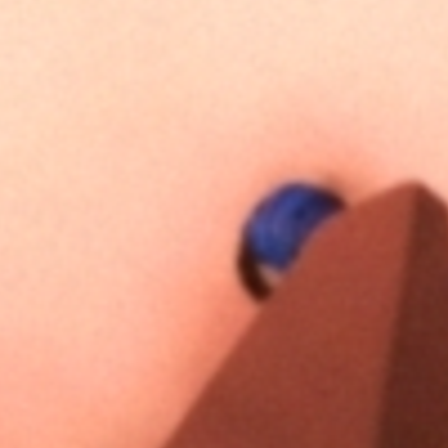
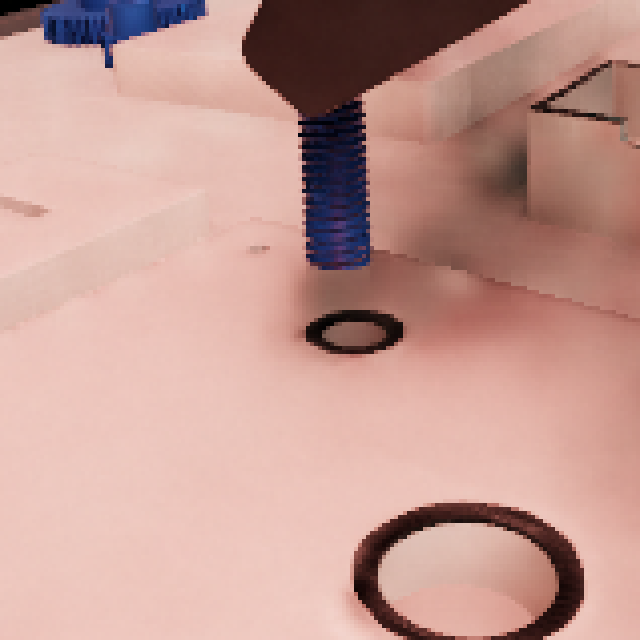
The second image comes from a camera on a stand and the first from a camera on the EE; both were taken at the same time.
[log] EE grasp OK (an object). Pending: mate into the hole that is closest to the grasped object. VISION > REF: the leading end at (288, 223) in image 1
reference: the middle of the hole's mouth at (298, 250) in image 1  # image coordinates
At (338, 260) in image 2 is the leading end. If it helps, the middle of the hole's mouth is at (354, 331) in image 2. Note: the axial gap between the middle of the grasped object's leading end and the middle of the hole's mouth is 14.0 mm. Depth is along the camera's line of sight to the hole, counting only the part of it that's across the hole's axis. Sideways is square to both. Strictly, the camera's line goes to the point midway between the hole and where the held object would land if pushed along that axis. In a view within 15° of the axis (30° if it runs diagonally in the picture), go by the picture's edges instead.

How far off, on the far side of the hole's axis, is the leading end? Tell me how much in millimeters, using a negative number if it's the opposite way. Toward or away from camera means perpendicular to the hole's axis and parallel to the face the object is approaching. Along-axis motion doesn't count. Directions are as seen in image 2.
-9.9
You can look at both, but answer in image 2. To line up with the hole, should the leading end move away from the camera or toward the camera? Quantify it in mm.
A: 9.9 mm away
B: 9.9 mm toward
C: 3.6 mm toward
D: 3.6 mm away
A
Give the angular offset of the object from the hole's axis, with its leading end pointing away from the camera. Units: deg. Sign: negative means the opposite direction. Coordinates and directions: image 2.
-6
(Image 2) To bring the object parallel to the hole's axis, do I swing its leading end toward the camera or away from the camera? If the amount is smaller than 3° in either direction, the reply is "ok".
away
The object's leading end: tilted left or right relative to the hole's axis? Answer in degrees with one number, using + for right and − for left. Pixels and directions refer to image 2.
1
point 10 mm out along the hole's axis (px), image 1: (337, 282)
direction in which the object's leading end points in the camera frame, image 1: [-0.47, -0.21, 0.86]
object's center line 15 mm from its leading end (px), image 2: (331, 129)
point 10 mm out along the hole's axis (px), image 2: (354, 258)
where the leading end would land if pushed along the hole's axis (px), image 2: (338, 368)
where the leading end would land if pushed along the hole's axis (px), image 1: (236, 181)
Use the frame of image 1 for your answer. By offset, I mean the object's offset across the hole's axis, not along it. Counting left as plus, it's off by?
6.4 mm
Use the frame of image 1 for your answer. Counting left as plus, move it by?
-6.4 mm
